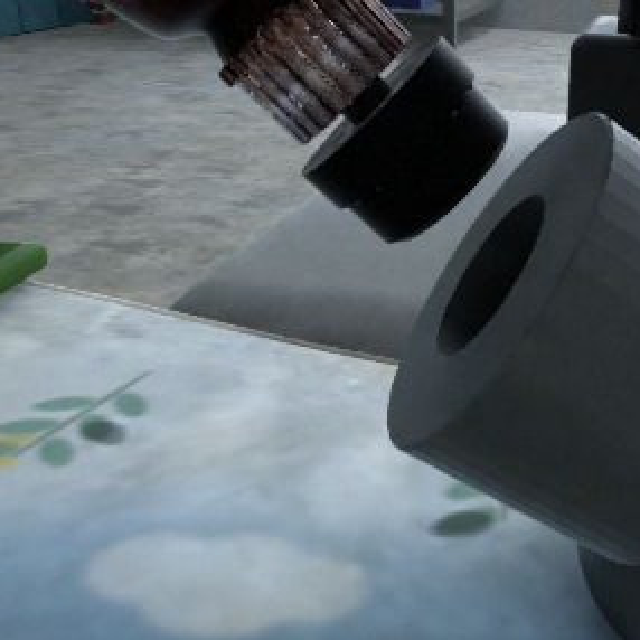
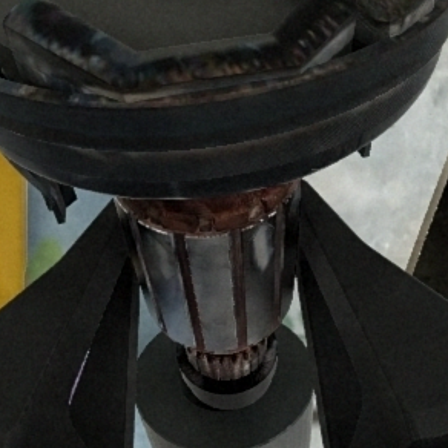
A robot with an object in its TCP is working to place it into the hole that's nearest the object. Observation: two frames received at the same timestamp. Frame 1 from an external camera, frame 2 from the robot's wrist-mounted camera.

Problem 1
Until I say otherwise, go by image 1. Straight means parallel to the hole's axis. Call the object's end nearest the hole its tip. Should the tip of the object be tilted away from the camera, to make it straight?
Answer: No
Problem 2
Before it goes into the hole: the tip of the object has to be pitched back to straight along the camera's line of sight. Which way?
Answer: Toward the lens
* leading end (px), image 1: [451, 186]
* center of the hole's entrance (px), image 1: [488, 274]
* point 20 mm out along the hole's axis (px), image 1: [379, 206]
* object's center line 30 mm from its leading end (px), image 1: [302, 35]
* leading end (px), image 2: [229, 371]
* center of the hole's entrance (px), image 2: [222, 374]
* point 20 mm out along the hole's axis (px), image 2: [217, 337]
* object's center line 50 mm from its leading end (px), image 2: [219, 288]
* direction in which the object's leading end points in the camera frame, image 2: [0.05, 0.75, 0.65]
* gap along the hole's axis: 12.4 mm
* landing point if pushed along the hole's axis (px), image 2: [232, 393]
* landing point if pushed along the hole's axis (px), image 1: [516, 228]
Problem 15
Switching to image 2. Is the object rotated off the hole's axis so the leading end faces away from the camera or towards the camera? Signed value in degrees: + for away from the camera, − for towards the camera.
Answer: 12.2
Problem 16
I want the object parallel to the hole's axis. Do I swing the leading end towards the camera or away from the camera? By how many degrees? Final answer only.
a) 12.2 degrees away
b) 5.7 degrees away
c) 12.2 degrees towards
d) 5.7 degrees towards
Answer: c
